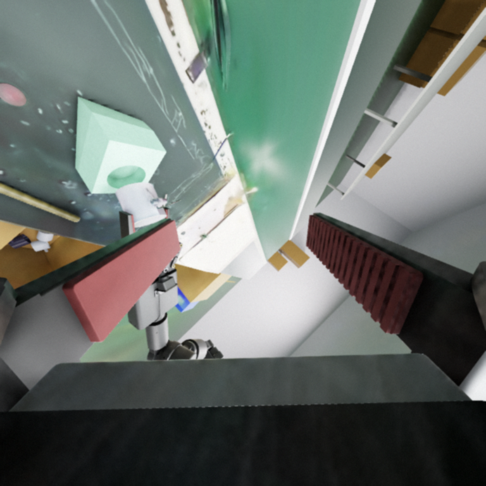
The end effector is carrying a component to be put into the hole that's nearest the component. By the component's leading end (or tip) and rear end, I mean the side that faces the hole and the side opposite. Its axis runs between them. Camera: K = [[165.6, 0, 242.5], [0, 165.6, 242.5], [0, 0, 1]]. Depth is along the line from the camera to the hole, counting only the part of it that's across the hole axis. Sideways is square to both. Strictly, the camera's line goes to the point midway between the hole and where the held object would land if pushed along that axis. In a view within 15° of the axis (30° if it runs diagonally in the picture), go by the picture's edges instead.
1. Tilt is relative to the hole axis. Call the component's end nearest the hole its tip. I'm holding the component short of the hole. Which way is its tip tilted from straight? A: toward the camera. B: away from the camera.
A
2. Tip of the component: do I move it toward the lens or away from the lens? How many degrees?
Away from the lens, 11°
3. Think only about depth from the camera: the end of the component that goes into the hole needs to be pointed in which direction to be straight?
Away from the camera
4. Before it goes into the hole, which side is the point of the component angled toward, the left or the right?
It's angled toward the right.
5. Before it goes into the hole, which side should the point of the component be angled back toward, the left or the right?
It should be angled back toward the left.
